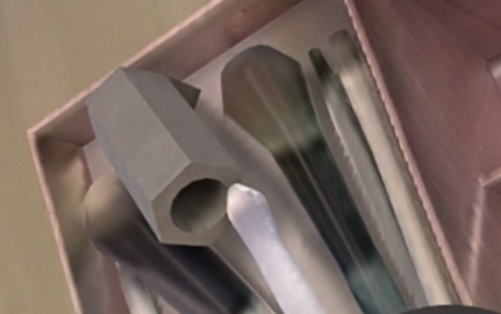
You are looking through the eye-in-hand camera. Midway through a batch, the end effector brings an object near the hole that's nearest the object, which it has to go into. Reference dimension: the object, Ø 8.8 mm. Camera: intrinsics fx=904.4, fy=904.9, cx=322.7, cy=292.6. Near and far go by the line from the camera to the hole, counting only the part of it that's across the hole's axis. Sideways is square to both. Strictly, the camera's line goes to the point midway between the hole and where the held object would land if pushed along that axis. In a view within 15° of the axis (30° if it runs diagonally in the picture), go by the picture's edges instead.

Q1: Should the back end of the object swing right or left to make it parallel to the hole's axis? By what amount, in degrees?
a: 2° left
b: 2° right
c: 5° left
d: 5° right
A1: d
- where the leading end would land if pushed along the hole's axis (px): x=230, y=184
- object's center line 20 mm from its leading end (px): x=263, y=238
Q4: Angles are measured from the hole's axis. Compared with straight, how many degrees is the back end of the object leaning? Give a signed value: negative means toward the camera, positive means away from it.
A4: -8°
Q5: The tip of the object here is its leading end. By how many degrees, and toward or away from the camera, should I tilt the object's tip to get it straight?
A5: 8 degrees, toward the camera.
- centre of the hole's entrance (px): x=200, y=205
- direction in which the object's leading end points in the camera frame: [-0.35, -0.56, 0.75]
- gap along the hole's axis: 3.2 mm
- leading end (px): x=236, y=191
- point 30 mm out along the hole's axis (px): x=257, y=285
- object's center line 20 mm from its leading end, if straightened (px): x=276, y=242
